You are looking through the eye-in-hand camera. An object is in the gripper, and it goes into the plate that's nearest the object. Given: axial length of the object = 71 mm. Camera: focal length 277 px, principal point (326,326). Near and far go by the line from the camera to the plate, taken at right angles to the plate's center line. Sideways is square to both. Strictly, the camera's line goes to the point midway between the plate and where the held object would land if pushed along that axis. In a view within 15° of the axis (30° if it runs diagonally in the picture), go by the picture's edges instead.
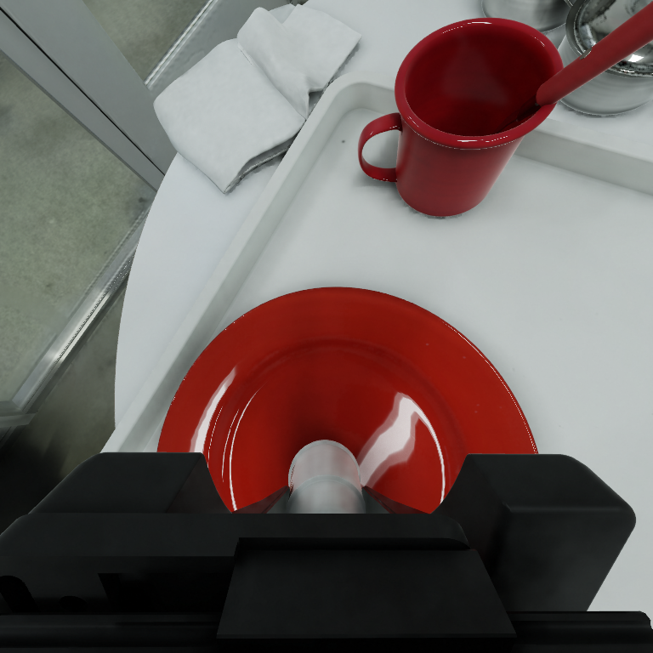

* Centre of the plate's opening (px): (328,482)
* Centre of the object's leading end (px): (324,476)
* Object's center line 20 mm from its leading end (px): (325,491)
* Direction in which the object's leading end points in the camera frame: [-0.03, 0.13, 0.99]
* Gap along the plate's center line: 8.0 mm
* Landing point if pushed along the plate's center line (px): (326,473)
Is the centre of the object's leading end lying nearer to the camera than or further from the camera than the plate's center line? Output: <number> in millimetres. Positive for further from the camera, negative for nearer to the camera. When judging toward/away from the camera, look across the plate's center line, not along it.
-4.2
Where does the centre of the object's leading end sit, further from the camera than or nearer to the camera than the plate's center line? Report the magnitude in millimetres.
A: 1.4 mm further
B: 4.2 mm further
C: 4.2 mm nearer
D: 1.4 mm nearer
C
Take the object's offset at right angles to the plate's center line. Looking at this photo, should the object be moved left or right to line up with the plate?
It should be moved right.
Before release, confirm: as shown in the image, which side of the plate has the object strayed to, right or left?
Left
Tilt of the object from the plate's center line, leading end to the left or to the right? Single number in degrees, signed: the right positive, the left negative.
-11.8
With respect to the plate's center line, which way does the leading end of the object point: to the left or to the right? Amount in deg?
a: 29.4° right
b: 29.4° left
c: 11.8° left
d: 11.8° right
c
